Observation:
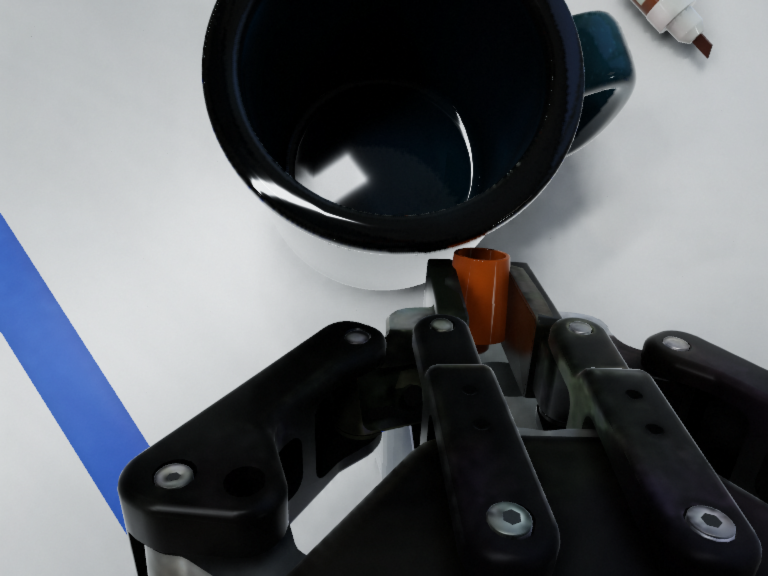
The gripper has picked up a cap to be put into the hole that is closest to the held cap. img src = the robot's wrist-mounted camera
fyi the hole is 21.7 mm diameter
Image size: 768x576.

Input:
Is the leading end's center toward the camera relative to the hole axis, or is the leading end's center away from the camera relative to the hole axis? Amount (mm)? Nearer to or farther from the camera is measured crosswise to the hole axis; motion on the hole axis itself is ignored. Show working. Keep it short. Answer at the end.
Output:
Leading end at (472, 349), hole at (503, 378)
Gap along the axis ≈ 6.6 mm
Pushed straight in, it lands at (470, 370)
Its miss has a component of 3.7 px away from the camera
Scale that way ≈ 1.52 px/mm
Offset = 3.7 / 1.52 = 2.4 mm
Answer: away, 2.4 mm
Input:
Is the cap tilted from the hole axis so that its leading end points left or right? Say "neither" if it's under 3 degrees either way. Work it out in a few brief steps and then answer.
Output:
Leading end at (472, 349)
20 mm back along its center line: (479, 283)
If it were straight, that would be at (477, 283)
The difference has a component of 1.4 px right
At about 3.65 px/mm, that's 1.4 / 3.65 = 0.4 mm
Its tail end leans asin(0.4 / 20) = 1° that way, so its leading end points left
Answer: neither
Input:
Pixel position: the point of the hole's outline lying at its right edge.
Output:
(542, 382)
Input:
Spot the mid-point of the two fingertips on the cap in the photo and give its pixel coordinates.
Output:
(473, 292)
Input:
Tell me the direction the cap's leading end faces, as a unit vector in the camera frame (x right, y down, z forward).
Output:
[-0.05, 0.95, 0.30]
